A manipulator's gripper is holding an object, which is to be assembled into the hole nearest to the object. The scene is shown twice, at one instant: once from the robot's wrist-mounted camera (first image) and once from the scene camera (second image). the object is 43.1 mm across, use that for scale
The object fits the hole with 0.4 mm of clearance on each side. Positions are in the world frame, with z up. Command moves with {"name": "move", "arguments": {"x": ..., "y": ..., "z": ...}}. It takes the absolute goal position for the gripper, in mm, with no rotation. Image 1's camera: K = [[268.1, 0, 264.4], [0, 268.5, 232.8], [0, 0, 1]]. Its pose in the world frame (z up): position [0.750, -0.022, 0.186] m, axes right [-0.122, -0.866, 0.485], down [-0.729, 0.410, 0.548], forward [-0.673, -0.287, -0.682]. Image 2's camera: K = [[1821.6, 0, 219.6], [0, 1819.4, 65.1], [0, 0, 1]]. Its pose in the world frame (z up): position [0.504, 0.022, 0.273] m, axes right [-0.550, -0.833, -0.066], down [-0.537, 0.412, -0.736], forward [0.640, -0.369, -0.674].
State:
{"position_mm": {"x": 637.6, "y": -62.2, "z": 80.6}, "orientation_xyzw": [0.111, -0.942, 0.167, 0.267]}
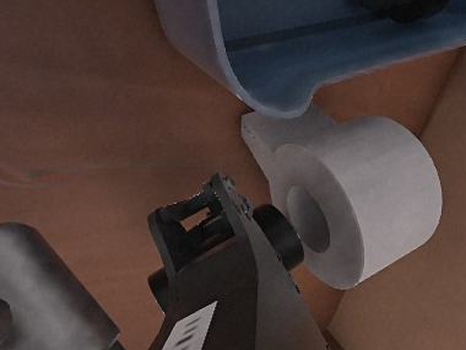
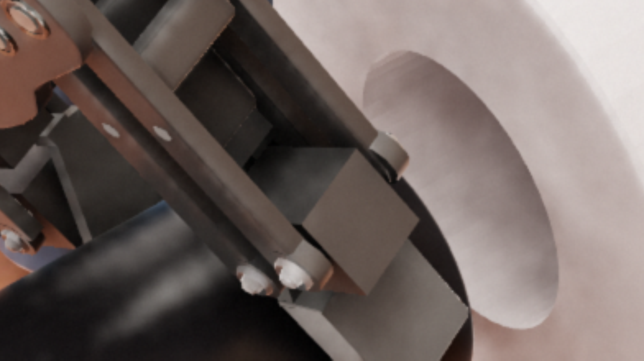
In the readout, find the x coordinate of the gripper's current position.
637.6 mm
